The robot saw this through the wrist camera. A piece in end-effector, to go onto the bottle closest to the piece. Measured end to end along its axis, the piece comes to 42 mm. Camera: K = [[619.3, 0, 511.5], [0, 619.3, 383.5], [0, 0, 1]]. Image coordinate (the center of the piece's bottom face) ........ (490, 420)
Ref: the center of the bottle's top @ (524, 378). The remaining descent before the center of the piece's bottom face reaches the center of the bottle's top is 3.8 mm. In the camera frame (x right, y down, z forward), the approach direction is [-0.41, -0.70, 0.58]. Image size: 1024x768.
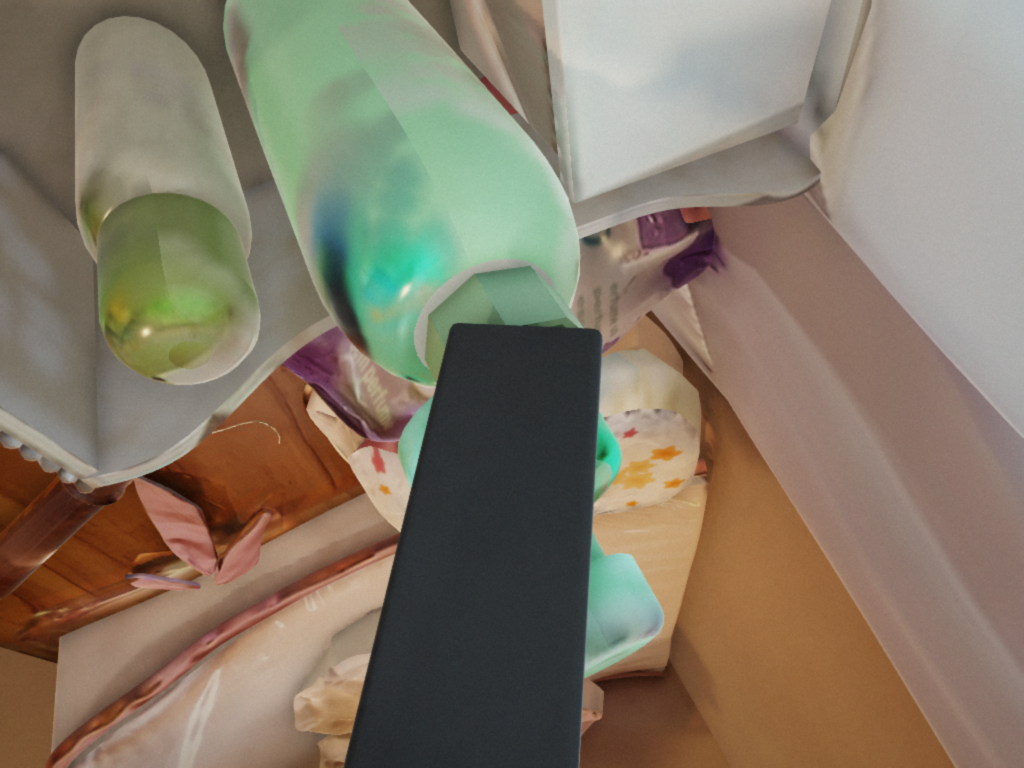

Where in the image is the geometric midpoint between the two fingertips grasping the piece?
(533, 417)

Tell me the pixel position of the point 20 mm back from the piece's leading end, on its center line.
(540, 521)

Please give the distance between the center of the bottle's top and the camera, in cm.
10.9 cm

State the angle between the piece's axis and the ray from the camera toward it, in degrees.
61

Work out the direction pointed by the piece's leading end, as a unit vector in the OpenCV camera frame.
[-0.41, -0.75, 0.51]

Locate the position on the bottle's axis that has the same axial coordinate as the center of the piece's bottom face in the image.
(533, 394)

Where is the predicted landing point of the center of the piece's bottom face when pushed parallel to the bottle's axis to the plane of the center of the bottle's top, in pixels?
(481, 404)

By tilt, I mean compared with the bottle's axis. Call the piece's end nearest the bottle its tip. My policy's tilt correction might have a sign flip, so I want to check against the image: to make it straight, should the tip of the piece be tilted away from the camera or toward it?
The tip should be tilted away from the camera.

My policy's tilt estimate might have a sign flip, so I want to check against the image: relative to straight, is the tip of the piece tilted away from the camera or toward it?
The tip is tilted toward the camera.

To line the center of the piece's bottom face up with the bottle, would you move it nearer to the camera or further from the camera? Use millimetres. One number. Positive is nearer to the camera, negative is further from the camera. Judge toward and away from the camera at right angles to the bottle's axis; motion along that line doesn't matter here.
0.6

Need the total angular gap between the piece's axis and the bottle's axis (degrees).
5
